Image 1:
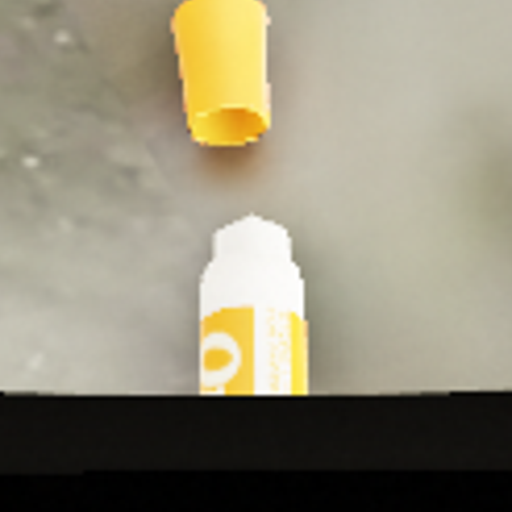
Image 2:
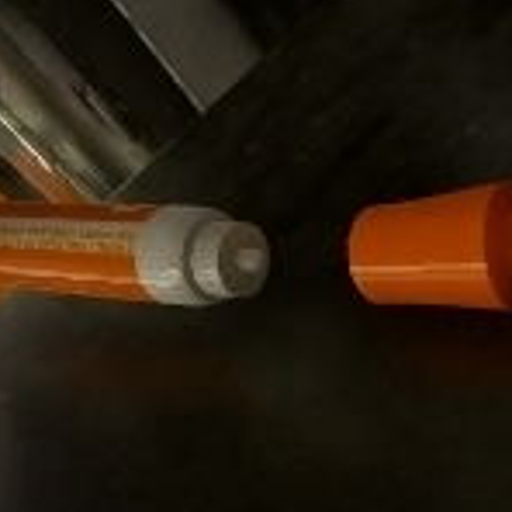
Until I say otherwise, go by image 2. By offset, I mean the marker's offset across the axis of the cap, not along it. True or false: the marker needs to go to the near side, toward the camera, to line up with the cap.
False

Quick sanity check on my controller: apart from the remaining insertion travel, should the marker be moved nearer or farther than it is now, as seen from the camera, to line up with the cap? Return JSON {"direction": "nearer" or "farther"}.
{"direction": "farther"}

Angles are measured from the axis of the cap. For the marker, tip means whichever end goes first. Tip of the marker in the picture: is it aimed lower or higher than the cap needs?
lower

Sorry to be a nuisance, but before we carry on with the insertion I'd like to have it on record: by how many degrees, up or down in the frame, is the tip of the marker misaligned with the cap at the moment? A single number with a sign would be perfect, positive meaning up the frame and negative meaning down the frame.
-6°
